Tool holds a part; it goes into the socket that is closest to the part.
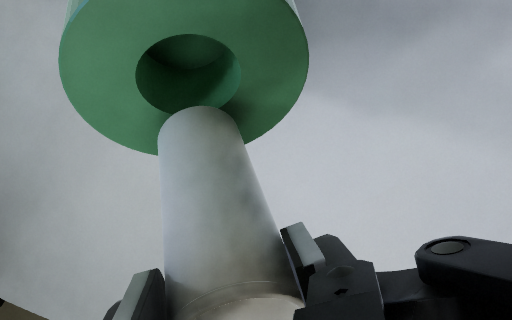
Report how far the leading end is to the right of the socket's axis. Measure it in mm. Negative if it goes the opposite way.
1.4

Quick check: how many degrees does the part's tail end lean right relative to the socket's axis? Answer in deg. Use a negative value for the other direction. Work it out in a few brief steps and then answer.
Leading end at (198, 138)
50 mm back along its center line: (222, 248)
If it were straight, that would be at (210, 265)
The difference has a component of 13.4 px right
At about 3.56 px/mm, that's 13.4 / 3.56 = 3.8 mm
Its tail end leans asin(3.8 / 50) = 4° that way, so its leading end points left
=> 4

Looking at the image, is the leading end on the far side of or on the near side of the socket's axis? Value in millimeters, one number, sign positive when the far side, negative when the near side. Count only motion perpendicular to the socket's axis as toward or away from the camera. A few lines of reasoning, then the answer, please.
Leading end at (198, 138), socket at (189, 78)
Gap along the axis ≈ 5.9 mm
Pushed straight in, it lands at (197, 126)
Its miss has a component of 49.0 px to the far side
Scale that way ≈ 2.17 px/mm
Offset = 49.0 / 2.17 = 22.6 mm
=> 22.6

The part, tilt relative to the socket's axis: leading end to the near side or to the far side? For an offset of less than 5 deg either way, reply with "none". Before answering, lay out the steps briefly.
Leading end at (198, 138)
50 mm back along its center line: (222, 248)
If it were straight, that would be at (210, 265)
The difference has a component of 13.0 px to the near side
At about 1.79 px/mm, that's 13.0 / 1.79 = 7.3 mm
Its tail end leans asin(7.3 / 50) = 8° that way, so its leading end points to the far side
=> Far side

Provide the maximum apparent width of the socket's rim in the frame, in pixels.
106

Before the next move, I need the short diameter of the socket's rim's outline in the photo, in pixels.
81

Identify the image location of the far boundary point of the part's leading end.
(201, 168)

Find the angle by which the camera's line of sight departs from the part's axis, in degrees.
39

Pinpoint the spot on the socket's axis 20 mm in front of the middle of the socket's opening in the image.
(192, 121)

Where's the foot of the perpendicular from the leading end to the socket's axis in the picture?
(190, 90)

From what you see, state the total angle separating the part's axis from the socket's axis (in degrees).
9
